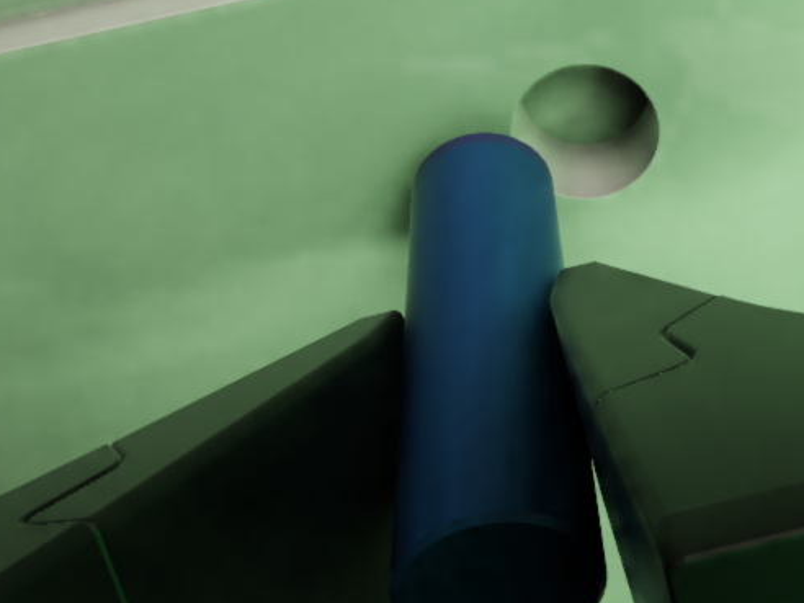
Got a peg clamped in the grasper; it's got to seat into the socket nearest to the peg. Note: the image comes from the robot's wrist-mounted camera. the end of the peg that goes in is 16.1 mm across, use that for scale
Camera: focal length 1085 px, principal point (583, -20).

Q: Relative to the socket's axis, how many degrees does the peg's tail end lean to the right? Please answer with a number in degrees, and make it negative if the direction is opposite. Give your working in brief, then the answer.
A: Leading end at (482, 189)
30 mm back along its center line: (490, 389)
If it were straight, that would be at (453, 358)
The difference has a component of 38.4 px to the right
At about 11.26 px/mm, that's 38.4 / 11.26 = 3.4 mm
Its tail end leans asin(3.4 / 30) = 7° that way, so its leading end points to the left
=> 7
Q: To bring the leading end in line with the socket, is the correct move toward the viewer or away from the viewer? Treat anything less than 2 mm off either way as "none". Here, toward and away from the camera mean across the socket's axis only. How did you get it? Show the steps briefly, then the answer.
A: Leading end at (482, 189), socket at (584, 133)
Gap along the axis ≈ 2.2 mm
Pushed straight in, it lands at (484, 180)
Its miss has a component of 54.9 px away from the viewer
Scale that way ≈ 7.77 px/mm
Offset = 54.9 / 7.77 = 7.1 mm
=> toward
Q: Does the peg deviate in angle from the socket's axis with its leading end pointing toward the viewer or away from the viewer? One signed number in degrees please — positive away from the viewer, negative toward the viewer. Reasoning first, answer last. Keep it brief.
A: If it were straight, the peg would be seen about 30° from end-on
It's seen about 36° from end-on
Its tail end leans 36 - 30 = 6° away from the viewer, so its leading end points toward the viewer
=> -6
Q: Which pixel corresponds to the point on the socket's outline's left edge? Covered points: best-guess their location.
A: (511, 127)
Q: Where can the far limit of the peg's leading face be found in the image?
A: (478, 246)
